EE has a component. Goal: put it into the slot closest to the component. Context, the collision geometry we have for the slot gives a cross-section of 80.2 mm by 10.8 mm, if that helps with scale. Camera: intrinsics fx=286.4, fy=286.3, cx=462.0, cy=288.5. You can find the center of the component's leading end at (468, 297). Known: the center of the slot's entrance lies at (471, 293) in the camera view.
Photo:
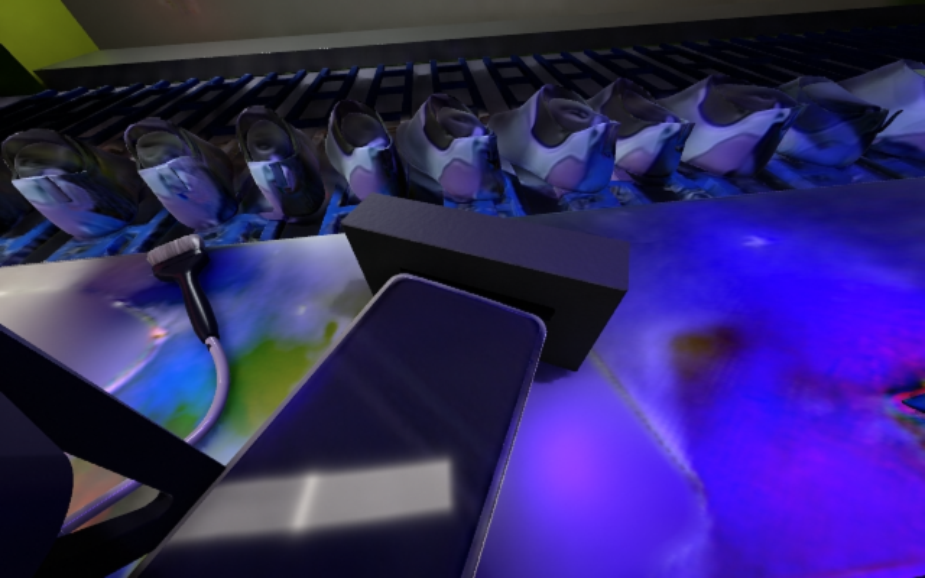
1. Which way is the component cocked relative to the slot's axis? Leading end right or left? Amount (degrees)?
3.9° right

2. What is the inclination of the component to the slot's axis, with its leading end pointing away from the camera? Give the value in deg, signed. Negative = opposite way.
2.4

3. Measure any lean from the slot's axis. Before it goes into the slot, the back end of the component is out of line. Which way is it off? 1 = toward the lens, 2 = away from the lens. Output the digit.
1

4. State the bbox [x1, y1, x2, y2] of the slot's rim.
[399, 267, 556, 322]

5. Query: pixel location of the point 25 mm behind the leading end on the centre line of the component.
(444, 337)

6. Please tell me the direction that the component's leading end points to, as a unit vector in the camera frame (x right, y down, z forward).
[0.41, -0.67, 0.62]

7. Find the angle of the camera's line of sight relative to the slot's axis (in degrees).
54.0

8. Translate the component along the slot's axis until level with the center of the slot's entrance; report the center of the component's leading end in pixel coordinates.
(471, 291)
